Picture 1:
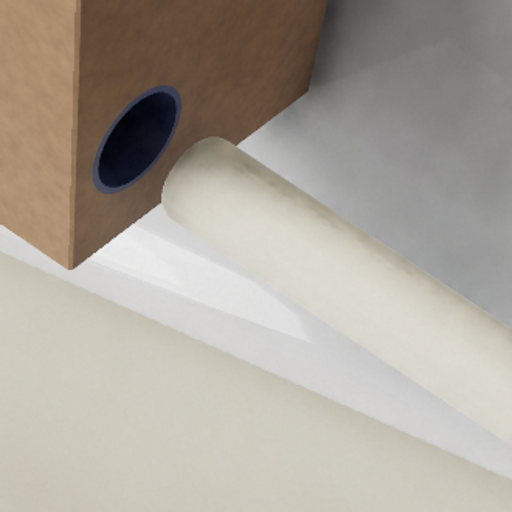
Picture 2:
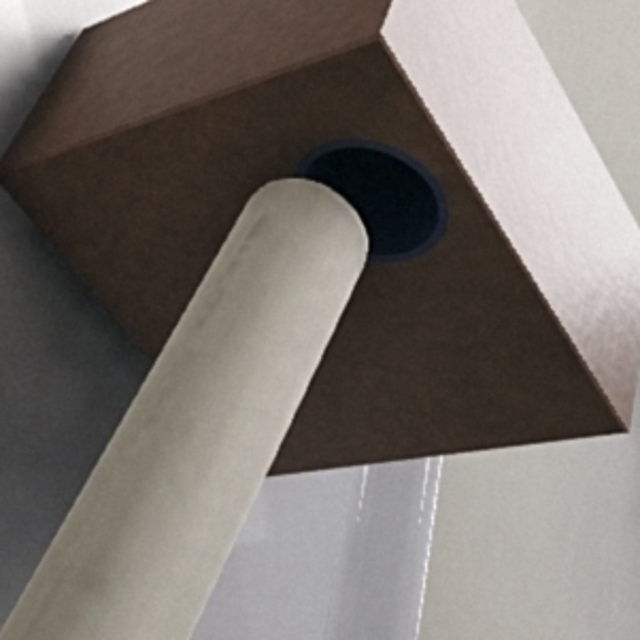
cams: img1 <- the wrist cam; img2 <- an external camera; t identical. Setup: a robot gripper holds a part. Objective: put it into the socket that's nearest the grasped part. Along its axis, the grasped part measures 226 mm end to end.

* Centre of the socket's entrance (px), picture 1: (138, 140)
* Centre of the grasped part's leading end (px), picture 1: (184, 170)
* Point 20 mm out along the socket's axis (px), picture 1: (250, 214)
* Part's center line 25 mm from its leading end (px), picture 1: (325, 263)
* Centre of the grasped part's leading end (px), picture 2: (312, 219)
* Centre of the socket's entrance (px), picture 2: (369, 203)
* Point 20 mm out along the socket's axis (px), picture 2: (323, 333)
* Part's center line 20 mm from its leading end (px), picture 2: (246, 348)
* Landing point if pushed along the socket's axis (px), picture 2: (326, 183)
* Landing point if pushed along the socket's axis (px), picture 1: (152, 148)
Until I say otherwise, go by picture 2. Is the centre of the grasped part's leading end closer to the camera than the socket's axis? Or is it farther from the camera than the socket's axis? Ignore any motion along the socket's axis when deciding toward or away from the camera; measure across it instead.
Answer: Closer
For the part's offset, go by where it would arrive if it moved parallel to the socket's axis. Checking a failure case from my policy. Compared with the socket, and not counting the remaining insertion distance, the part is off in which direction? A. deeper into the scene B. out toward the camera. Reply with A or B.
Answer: B
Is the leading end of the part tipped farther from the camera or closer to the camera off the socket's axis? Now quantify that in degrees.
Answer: 1° farther
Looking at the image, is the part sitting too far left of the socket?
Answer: Yes
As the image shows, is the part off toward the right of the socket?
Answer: No
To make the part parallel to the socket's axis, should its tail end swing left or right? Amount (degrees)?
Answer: 4° right
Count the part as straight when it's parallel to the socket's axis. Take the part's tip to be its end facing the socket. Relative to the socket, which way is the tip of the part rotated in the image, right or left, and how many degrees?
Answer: Right, 4 degrees
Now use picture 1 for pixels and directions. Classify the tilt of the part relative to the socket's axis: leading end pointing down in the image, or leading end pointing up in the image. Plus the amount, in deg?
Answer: 0°
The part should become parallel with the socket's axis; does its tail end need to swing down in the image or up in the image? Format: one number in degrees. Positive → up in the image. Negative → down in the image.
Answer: 0
